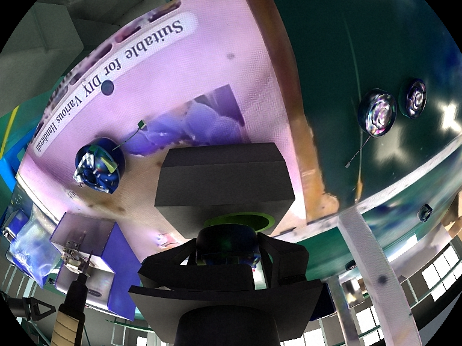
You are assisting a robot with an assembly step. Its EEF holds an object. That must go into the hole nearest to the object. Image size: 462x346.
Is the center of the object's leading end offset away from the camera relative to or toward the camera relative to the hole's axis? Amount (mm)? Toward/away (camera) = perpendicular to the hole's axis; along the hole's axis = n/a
Can't tell exactly from this view: somewhere between 19 mm toward and 3 mm toward. I'd look again from closer, or from another side.
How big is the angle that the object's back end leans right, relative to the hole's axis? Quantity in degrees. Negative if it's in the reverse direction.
0.1
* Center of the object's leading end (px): [226, 231]
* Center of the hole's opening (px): [239, 225]
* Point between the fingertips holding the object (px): [227, 240]
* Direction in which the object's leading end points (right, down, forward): [-0.06, -0.83, 0.56]
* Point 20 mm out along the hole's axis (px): [240, 243]
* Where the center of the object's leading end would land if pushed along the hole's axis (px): [226, 224]
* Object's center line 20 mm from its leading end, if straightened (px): [227, 250]
